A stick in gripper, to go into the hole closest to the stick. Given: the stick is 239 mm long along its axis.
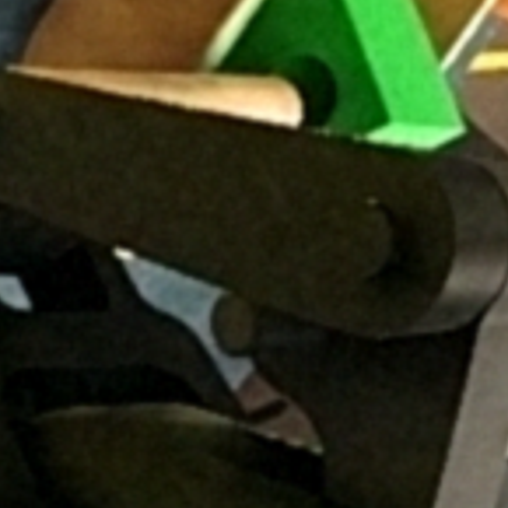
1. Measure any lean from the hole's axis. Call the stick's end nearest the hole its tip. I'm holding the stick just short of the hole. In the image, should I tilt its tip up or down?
Down
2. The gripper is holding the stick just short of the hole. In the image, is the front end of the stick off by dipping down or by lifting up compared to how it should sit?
up
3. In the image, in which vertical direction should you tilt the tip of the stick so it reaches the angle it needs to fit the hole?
Down
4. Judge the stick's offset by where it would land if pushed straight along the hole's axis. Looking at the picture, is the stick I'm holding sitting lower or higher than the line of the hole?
lower
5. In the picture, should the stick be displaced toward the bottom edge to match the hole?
No
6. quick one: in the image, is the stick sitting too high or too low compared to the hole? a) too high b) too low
b
